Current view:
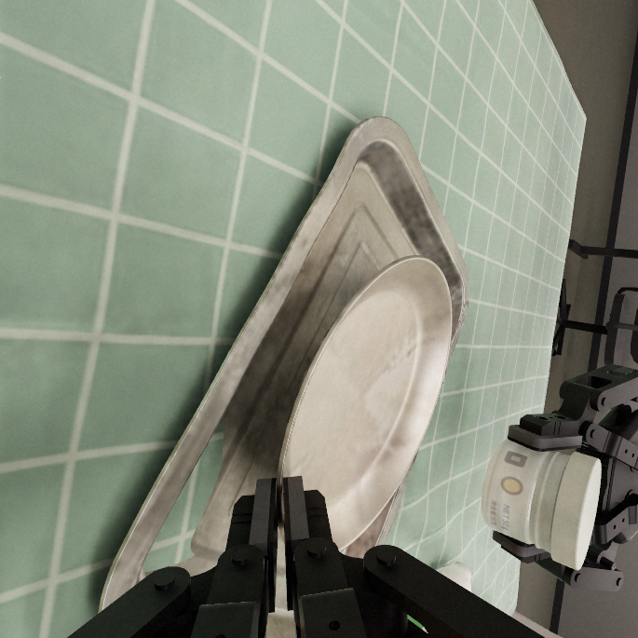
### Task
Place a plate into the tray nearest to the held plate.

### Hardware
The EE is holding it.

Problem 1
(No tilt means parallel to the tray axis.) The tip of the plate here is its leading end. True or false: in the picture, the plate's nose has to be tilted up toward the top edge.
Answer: False
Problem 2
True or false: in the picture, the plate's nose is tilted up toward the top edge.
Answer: True
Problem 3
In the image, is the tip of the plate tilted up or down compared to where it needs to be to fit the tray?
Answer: up
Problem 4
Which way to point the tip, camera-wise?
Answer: Away from the camera.
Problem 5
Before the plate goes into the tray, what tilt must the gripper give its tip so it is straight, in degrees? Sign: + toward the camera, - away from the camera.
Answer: -5°
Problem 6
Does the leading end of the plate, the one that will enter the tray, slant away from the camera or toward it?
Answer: toward
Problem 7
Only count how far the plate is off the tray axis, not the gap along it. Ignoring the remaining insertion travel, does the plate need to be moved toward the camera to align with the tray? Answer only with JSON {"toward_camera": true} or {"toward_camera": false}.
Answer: {"toward_camera": false}
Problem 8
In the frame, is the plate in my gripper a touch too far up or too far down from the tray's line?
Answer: up
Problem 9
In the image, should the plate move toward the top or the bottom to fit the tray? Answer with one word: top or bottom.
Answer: bottom
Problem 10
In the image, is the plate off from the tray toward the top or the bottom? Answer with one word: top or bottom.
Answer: top
